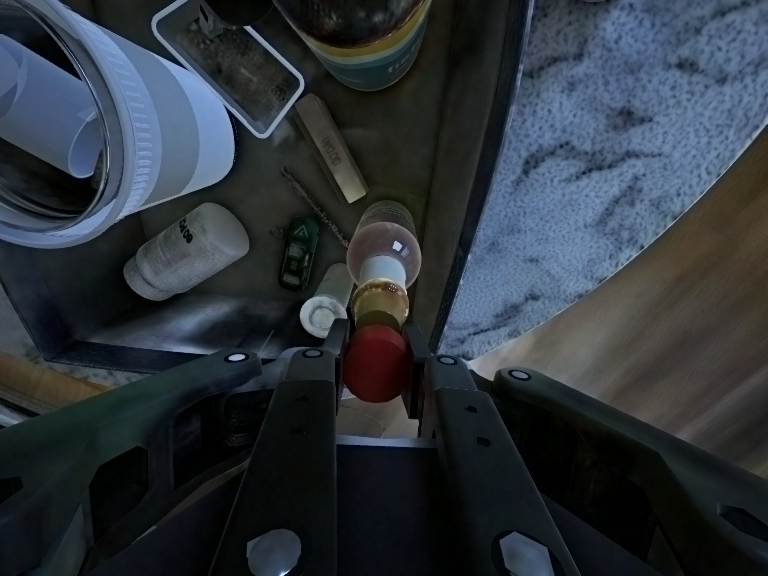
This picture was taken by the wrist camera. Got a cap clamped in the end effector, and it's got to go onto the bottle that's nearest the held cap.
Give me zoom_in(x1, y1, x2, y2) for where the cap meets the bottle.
zoom_in(330, 290, 440, 400)
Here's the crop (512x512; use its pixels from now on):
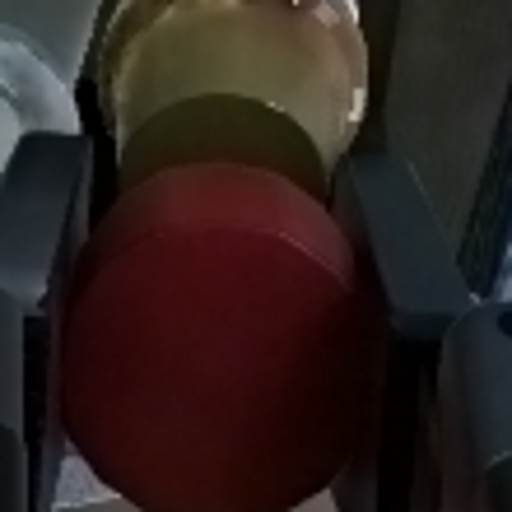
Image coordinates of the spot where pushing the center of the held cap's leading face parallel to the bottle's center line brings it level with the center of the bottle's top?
(221, 244)
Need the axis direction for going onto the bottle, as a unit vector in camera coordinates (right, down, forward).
[0.03, -0.41, 0.91]
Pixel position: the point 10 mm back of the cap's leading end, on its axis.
(217, 352)
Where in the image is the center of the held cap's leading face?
(216, 298)
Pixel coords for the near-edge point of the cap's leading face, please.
(228, 160)
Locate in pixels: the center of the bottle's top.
(221, 186)
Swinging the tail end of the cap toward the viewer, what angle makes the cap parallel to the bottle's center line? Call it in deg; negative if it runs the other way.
-13
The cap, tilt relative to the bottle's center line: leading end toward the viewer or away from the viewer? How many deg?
Away, 13°
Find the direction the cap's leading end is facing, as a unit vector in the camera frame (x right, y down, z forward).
[-0.03, -0.20, 0.98]
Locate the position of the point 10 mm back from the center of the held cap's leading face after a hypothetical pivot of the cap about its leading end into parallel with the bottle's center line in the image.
(209, 377)
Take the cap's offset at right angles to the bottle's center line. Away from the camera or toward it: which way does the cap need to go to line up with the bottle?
toward
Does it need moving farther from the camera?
No.
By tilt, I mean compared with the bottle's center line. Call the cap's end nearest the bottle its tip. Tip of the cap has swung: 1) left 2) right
1
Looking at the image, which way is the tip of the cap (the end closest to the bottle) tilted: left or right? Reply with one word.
left
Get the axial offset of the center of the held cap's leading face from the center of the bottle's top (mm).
8 mm
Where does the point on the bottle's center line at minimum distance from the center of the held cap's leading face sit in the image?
(216, 238)
